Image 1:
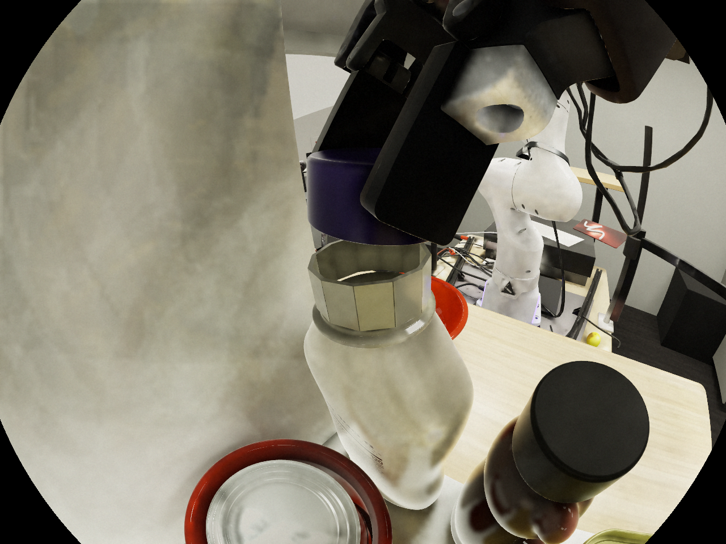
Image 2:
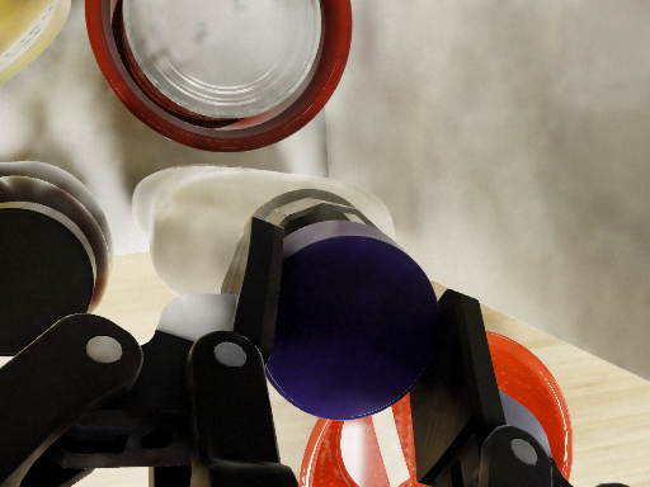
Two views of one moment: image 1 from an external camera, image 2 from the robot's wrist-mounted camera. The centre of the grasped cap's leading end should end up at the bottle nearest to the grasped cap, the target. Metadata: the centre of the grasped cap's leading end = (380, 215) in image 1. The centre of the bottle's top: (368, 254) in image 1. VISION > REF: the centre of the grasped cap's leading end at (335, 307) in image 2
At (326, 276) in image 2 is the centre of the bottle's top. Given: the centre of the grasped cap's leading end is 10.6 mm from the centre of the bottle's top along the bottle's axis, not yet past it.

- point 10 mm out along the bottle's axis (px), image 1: (365, 221)
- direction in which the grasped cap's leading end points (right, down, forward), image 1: [-0.02, 0.85, 0.53]
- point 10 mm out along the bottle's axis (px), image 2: (338, 284)
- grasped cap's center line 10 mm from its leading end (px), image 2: (342, 320)
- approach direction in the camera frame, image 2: [-0.30, -0.15, 0.94]
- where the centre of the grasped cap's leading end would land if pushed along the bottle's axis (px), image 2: (322, 297)
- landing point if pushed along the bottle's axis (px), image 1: (383, 248)
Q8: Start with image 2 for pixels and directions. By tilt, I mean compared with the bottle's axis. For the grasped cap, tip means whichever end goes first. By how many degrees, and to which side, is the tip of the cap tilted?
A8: 9° to the right
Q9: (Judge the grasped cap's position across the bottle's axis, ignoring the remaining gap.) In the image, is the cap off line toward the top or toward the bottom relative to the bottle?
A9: Toward the bottom
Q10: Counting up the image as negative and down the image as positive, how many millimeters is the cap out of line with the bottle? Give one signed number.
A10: +5 mm
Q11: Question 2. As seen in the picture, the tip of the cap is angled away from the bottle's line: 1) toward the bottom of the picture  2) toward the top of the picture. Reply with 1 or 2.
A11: 2
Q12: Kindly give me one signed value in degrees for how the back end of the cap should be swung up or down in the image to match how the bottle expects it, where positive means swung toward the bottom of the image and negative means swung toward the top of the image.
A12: -2°
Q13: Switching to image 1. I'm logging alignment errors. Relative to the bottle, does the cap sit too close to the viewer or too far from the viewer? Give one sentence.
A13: It sits too far from the viewer.
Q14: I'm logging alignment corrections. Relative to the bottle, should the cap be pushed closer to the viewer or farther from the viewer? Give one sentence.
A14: It should be pushed closer to the viewer.
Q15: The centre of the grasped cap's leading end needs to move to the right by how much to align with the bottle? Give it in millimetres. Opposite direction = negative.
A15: -4
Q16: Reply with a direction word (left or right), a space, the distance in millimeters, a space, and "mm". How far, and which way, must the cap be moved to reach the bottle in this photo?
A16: left 4 mm
